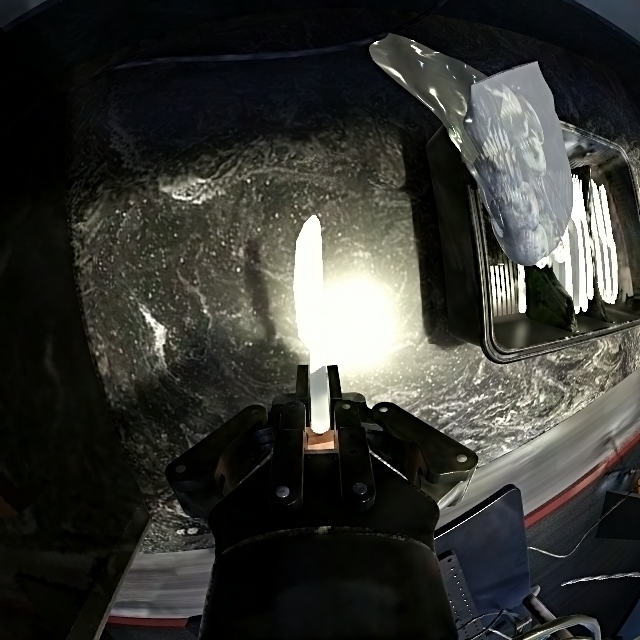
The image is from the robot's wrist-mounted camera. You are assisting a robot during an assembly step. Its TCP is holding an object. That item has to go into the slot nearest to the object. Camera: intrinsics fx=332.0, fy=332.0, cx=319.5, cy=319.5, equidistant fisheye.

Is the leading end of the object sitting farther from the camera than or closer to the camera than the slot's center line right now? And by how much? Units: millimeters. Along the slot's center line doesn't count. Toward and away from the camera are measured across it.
Closer, 3 mm

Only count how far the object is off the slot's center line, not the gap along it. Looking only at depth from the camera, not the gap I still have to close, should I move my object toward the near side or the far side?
Toward the far side.

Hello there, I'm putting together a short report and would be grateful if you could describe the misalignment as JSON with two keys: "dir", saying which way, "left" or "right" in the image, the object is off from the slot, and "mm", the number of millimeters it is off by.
{"dir": "right", "mm": 6}

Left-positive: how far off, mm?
-6 mm

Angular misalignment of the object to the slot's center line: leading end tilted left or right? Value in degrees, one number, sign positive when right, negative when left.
-0.2

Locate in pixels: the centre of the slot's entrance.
(313, 436)

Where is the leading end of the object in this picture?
(321, 432)

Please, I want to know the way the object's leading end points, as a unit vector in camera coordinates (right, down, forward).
[0.06, 0.90, 0.42]

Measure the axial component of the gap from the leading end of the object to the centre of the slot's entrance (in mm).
6 mm

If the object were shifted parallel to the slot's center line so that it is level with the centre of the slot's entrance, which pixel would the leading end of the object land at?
(322, 438)
